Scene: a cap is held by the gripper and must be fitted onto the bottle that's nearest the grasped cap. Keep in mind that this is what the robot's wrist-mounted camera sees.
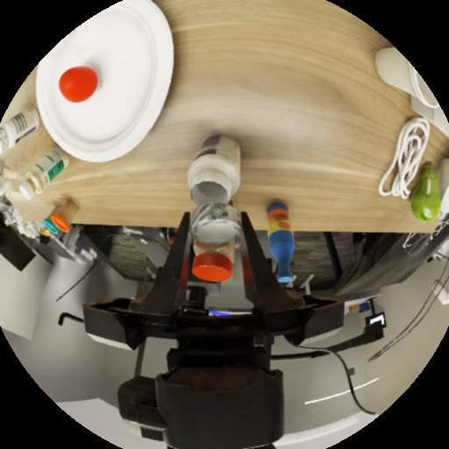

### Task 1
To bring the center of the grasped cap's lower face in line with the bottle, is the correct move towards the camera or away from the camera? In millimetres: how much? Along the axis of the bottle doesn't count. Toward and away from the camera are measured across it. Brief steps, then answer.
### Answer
Leading end at (215, 215), bottle at (210, 196)
Gap along the axis ≈ 7.2 mm
Pushed straight on, it lands at (216, 209)
Its miss has a component of 11.9 px away from the camera
Scale that way ≈ 0.93 px/mm
Offset = 11.9 / 0.93 = 12.8 mm
Answer: 12.8 mm towards
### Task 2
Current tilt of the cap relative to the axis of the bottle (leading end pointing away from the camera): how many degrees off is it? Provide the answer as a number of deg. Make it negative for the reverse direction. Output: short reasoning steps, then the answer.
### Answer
Leading end at (215, 215)
10 mm back along its center line: (215, 226)
If it were straight, that would be at (213, 225)
The difference has a component of 1.4 px away from the camera
At about 0.85 px/mm, that's 1.4 / 0.85 = 1.6 mm
Its rear end leans asin(1.6 / 10) = 9° that way, so its leading end points towards the camera
Answer: -9
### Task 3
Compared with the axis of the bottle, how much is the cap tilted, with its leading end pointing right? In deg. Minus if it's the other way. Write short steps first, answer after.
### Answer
Leading end at (215, 215)
10 mm back along its center line: (215, 226)
If it were straight, that would be at (213, 225)
The difference has a component of 2.0 px right
At about 1.33 px/mm, that's 2.0 / 1.33 = 1.5 mm
Its rear end leans asin(1.5 / 10) = 9° that way, so its leading end points left
Answer: -9
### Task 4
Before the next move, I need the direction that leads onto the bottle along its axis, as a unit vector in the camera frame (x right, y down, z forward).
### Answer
[0.07, -0.75, 0.65]
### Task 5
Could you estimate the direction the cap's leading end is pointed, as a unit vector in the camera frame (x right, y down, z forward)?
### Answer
[-0.05, -0.87, 0.50]
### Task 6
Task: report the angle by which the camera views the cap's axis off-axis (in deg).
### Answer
57
